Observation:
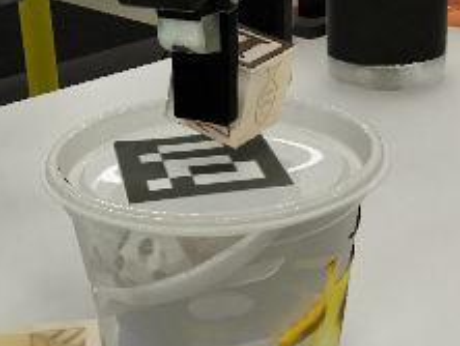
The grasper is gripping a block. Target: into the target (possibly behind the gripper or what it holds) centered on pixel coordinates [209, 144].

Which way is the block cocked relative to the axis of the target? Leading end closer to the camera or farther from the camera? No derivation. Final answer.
Farther

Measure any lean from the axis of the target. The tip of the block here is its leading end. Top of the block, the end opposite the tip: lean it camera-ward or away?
Away

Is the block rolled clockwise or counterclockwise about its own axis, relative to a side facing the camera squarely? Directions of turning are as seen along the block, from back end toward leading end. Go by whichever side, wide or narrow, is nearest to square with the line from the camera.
Clockwise

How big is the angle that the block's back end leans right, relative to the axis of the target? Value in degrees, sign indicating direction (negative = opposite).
12
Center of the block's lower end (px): (222, 119)
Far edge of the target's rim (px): (208, 94)
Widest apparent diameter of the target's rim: 315 px
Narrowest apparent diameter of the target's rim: 116 px
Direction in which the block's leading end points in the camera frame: [-0.08, 0.84, 0.53]
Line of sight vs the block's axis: 63°

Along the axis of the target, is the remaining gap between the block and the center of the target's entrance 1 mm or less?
No
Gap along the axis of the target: 9.1 mm
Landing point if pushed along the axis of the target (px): (223, 144)
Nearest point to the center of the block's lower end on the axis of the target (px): (208, 120)
